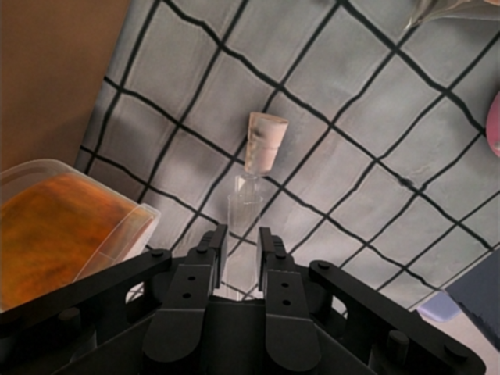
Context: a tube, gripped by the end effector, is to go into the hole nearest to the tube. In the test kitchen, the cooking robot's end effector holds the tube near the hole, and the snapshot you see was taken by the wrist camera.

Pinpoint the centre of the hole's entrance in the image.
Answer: [256, 171]

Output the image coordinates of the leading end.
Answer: [246, 177]

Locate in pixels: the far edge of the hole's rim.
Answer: [257, 168]

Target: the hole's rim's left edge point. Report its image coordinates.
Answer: [245, 169]

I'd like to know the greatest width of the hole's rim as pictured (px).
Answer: 23 px

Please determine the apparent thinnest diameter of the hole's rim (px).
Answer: 7 px

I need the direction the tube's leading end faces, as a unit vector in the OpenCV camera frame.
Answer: [0.06, -0.98, -0.21]

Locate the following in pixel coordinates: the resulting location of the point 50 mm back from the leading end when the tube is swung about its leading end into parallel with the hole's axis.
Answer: [231, 245]

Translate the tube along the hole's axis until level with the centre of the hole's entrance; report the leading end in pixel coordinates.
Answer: [247, 171]

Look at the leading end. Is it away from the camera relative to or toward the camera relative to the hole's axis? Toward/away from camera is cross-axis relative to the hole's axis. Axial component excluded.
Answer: Toward

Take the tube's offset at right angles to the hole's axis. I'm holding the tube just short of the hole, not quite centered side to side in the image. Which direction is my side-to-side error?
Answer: Leftward.

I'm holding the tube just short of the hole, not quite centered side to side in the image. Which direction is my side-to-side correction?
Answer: Rightward.

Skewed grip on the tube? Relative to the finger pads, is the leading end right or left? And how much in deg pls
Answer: Left, 1°

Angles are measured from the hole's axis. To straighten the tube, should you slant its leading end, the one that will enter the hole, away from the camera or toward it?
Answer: toward

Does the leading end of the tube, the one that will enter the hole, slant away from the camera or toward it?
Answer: away

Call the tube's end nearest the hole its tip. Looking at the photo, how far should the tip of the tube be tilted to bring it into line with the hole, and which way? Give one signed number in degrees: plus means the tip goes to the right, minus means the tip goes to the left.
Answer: 9°
